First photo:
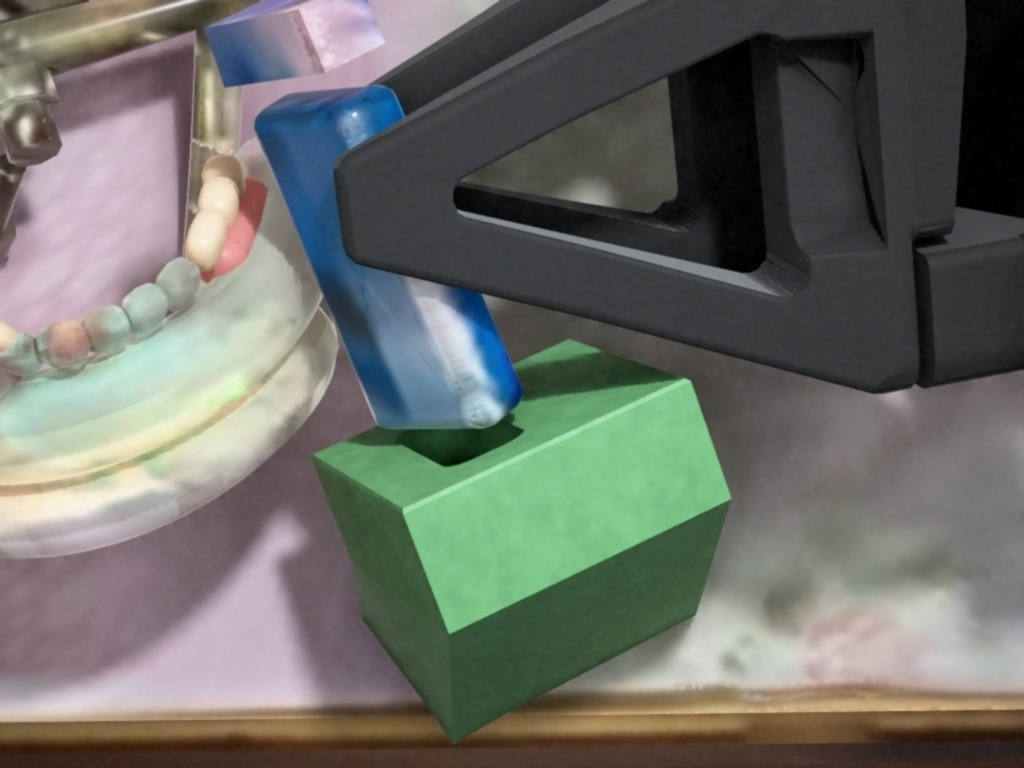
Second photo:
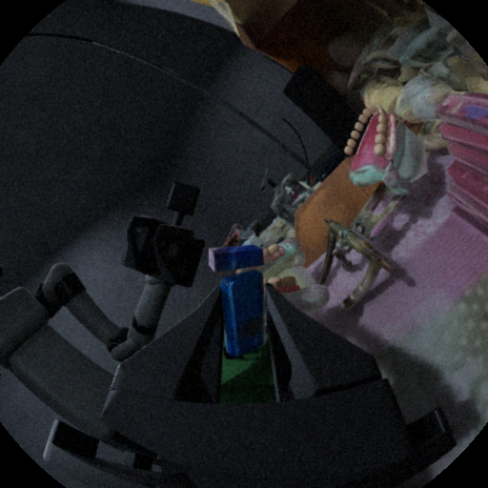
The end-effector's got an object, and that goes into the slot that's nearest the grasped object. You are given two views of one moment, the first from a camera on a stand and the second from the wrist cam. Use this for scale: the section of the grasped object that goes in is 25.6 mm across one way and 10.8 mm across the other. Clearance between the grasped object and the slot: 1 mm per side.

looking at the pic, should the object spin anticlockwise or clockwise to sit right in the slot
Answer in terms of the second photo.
clockwise
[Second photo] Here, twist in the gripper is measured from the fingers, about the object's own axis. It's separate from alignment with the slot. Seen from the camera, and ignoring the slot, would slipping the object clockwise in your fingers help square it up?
Yes
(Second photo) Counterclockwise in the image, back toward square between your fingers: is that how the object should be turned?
No
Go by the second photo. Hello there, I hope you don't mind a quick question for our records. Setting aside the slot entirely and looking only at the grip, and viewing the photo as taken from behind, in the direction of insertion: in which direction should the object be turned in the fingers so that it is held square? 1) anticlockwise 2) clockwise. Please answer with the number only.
2
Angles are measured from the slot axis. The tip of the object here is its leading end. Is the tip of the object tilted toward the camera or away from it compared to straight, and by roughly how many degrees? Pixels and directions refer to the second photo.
Toward the camera, 2°
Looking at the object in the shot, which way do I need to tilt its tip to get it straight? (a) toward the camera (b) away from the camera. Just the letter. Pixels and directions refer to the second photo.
b
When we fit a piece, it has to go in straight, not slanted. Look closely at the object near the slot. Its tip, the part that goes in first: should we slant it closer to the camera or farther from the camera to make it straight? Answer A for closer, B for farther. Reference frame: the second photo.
B
